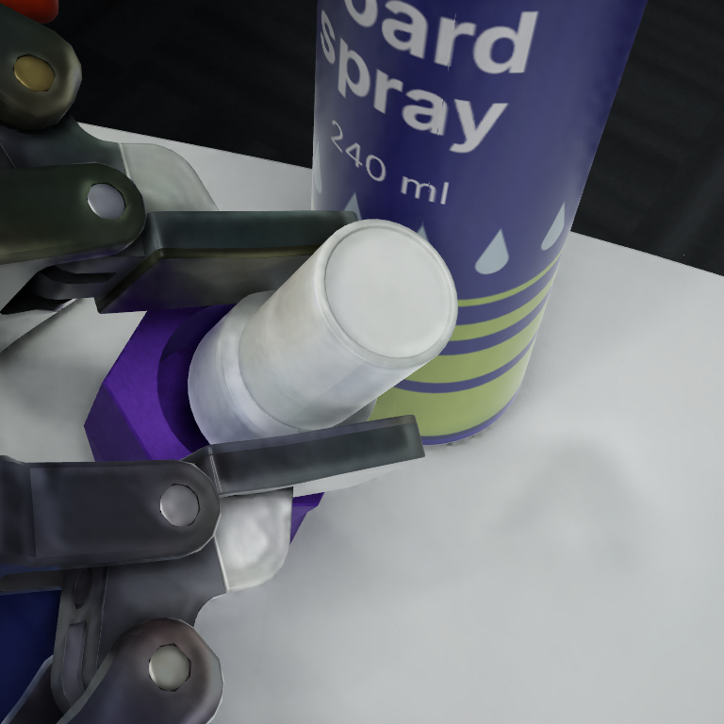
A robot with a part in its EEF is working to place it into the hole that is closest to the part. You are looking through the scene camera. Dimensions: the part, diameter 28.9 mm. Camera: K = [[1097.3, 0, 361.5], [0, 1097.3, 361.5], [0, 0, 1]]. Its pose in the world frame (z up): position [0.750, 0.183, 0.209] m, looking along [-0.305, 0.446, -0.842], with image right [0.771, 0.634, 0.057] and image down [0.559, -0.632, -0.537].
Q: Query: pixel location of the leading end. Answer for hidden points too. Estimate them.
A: [269, 392]
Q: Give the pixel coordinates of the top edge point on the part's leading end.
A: [270, 312]
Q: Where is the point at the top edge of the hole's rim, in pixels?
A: [248, 302]
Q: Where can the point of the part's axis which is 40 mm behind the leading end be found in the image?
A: [369, 310]
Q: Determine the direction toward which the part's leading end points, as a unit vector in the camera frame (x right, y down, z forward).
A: [-0.42, 0.31, 0.86]
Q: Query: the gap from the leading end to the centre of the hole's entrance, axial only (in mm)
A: 3 mm
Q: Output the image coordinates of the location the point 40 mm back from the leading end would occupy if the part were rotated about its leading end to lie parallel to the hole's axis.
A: [344, 312]
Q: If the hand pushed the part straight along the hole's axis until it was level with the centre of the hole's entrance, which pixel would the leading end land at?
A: [265, 396]
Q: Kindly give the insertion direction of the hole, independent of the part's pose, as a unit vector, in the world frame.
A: [-0.36, 0.00, -0.93]
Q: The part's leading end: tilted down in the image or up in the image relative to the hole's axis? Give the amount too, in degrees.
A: down, 1°
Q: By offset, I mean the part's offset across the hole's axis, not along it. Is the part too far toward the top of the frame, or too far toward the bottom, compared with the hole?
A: Too far toward the bottom
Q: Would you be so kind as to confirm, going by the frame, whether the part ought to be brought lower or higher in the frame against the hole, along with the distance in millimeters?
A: Higher, 2 mm
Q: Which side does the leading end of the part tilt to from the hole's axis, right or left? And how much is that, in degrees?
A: left, 5°
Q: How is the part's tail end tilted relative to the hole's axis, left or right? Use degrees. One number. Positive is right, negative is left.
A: 5
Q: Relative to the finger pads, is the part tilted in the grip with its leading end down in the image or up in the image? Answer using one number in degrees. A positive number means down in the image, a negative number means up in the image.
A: 1
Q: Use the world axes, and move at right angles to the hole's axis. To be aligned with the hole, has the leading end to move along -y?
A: yes
